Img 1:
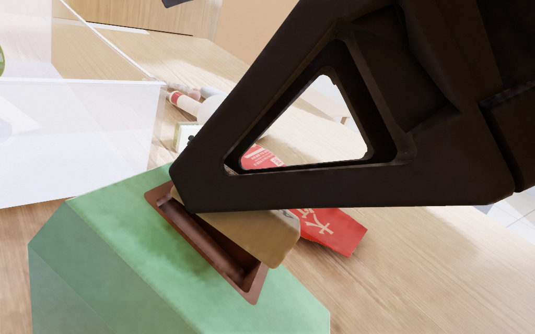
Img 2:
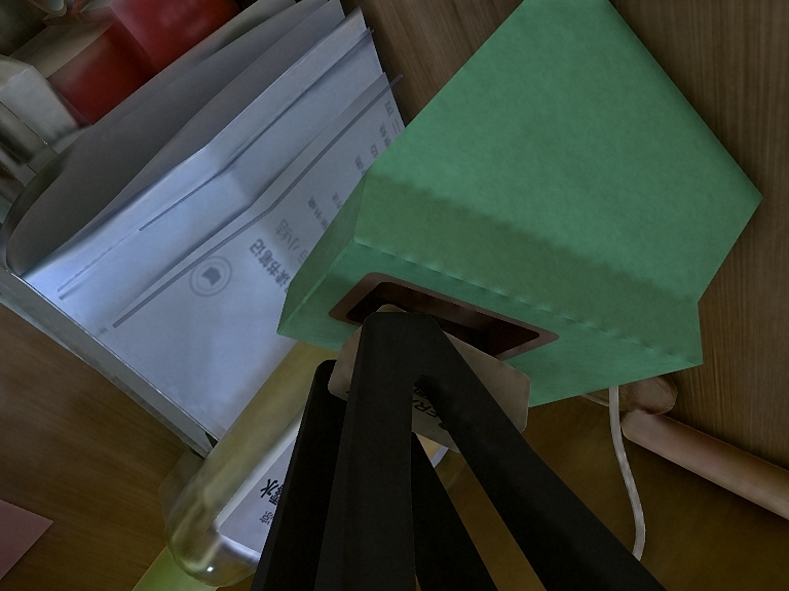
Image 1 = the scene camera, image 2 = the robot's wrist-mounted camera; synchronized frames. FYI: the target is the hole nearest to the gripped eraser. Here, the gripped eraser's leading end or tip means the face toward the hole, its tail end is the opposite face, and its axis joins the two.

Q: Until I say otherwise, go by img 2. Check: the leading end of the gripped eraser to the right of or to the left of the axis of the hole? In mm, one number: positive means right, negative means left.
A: -0.2
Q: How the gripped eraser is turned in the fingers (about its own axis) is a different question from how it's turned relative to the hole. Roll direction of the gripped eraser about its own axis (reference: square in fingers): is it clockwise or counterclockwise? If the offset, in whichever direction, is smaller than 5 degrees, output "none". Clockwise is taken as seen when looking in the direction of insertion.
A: none
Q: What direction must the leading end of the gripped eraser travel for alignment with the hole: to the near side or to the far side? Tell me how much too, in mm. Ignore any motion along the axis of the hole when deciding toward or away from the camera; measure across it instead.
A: 3.0 mm to the near side
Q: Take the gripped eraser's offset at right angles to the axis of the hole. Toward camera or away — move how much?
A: 3.0 mm toward the camera.
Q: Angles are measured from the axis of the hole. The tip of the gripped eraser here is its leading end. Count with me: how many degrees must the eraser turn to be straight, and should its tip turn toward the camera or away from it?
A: 12 degrees, toward the camera.
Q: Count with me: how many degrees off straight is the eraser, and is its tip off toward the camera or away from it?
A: 12 degrees, away from the camera.
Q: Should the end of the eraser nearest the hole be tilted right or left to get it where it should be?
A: left
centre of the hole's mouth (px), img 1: (213, 233)
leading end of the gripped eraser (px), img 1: (228, 224)
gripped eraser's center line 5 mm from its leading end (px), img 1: (236, 212)
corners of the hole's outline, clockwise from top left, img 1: (153, 201), (185, 183), (262, 259), (247, 295)
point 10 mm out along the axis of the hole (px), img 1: (233, 214)
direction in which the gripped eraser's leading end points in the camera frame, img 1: [-0.58, 0.81, 0.08]
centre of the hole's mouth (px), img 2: (439, 325)
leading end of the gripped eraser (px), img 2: (434, 358)
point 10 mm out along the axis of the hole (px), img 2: (434, 366)
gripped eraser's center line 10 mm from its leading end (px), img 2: (425, 396)
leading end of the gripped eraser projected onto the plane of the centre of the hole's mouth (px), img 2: (438, 330)
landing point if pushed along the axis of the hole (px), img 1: (213, 239)
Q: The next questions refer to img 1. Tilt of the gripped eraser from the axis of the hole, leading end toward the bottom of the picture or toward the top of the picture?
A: down
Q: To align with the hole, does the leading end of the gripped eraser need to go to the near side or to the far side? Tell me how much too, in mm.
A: 2.7 mm to the far side
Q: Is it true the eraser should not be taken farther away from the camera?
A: No
